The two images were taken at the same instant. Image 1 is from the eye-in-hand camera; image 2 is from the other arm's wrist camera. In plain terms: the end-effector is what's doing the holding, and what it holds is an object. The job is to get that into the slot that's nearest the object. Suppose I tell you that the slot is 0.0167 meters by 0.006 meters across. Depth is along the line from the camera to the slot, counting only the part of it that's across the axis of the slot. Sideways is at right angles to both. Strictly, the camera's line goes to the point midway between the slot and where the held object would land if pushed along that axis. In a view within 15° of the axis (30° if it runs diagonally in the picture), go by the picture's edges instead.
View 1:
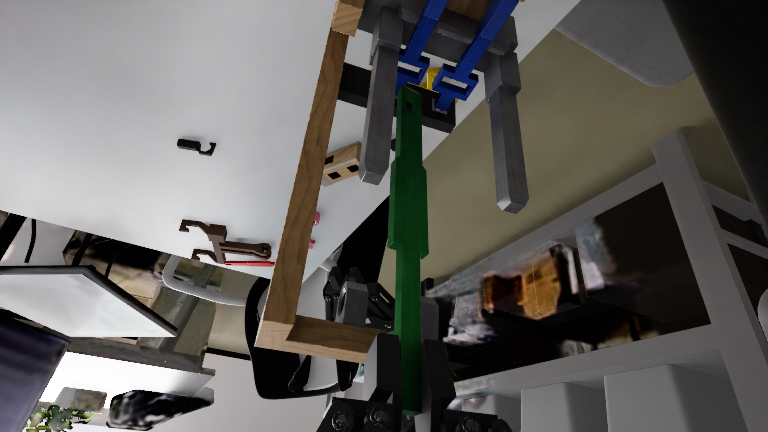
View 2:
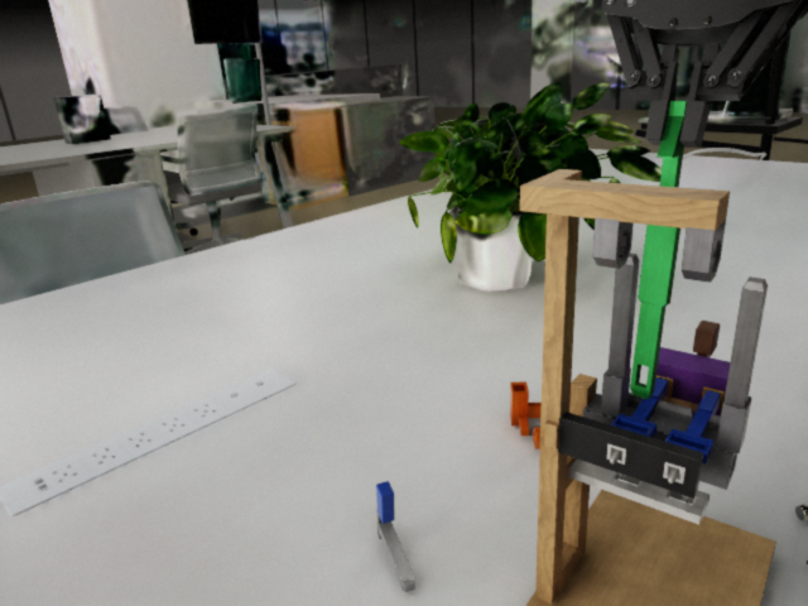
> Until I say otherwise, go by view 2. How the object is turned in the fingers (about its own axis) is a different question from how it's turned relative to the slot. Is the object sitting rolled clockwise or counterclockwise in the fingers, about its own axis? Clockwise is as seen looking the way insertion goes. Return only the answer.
clockwise
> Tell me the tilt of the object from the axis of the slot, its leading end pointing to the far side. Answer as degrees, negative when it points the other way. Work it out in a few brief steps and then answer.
If it were straight, the object would be seen about 60° from end-on
It's seen about 66° from end-on
Its back end leans 66 - 60 = 6° to the far side, so its leading end points to the near side
Final answer: -6
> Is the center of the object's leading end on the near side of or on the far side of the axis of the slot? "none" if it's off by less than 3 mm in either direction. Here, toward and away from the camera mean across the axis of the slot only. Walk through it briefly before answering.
View 2: leading end at (641, 396), slot at (633, 425)
View 1: leading end at (409, 89), slot at (405, 69)
Let g be the gap along the axis, d the offset away from view 2's camera, and s the offset to the right in view 2
s ≈ 2.5 mm
In view 2 it looks 16.5 mm out along the axis: 0.84 g + 0.54 d = 16.5
In view 1 it looks 9.8 mm out along the axis: 0.63 g - 0.77 d + 0.04 s = 9.8
Solving: g = 18.2 mm, d = 2.3 mm
Final answer: none
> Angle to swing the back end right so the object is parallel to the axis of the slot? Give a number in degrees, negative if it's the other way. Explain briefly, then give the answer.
Leading end at (641, 396)
50 mm back along its center line: (652, 313)
If it were straight, that would be at (649, 316)
The difference has a component of 2.8 px right
At about 1.99 px/mm, that's 2.8 / 1.99 = 1.4 mm
Its back end leans asin(1.4 / 50) = 2° that way, so its leading end points left
Final answer: -2
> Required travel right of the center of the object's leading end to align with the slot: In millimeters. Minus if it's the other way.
-2.5
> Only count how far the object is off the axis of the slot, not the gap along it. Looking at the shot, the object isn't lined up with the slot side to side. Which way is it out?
Right
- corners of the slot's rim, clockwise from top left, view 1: (393, 59), (423, 69), (418, 79), (388, 69)
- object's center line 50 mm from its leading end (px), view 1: (408, 155)
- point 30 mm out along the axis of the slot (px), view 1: (403, 108)
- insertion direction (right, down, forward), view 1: [0.08, -0.85, 0.53]
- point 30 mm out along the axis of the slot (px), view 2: (637, 379)
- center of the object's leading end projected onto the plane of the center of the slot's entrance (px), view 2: (638, 423)
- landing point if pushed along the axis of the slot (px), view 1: (410, 66)
